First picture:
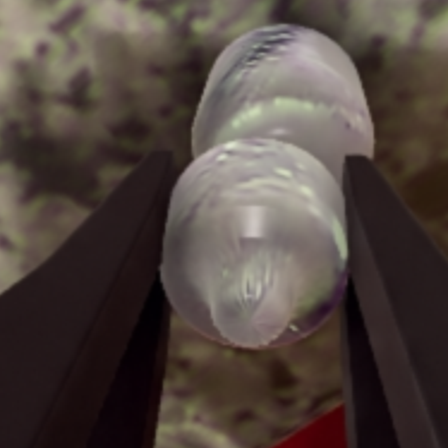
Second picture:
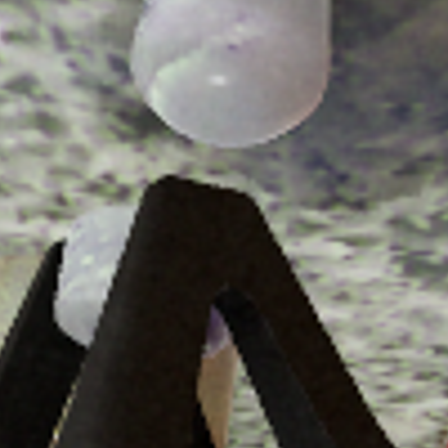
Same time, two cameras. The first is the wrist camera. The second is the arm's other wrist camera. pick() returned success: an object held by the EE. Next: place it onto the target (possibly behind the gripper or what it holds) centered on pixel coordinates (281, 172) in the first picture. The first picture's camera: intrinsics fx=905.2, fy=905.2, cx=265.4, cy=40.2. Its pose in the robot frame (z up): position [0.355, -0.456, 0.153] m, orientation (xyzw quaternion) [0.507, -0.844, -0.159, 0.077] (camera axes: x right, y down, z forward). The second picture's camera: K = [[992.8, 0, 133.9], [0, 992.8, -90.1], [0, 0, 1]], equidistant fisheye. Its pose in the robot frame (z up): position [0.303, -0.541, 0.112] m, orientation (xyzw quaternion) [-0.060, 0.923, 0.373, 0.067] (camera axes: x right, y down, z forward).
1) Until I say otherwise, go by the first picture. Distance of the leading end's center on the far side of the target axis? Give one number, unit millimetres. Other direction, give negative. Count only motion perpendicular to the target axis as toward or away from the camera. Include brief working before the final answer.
The first picture: leading end at [257, 214], target at [281, 172]
The second picture: leading end at [155, 243], target at [222, 119]
Let g be the gap along the axis, d the offset away from the first picture's camera, and s the offset to the right in the first picture
s ≈ -3.0 mm
In the first picture it looks 5.4 mm out along the axis: 0.48 g + 0.88 d + 0.02 s = 5.4
In the second picture it looks 17.4 mm out along the axis: 0.82 g + 0.31 d - 0.47 s = 17.4
Solving: g = 21.6 mm, d = -5.6 mm
Final answer: -5.6
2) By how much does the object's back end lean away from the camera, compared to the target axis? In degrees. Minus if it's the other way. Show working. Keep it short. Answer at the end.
If it were straight, the object would be seen about 31° from end-on
It's seen about 32° from end-on
Its back end leans 32 - 31 = 1° further from the camera, so its leading end points nearer to the camera
Final answer: 1
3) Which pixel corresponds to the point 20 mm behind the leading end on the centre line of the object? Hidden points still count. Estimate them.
[250, 315]
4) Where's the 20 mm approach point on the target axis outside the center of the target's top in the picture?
[279, 245]
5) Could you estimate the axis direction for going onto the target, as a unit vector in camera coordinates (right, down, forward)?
[0.03, -0.35, 0.94]
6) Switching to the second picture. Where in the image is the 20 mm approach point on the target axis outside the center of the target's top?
[204, 242]
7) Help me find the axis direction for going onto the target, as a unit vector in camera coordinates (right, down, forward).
[0.17, -0.68, 0.71]
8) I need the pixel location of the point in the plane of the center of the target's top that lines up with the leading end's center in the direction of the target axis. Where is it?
[178, 111]
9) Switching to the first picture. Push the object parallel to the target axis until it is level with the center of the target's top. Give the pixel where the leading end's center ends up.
[263, 138]
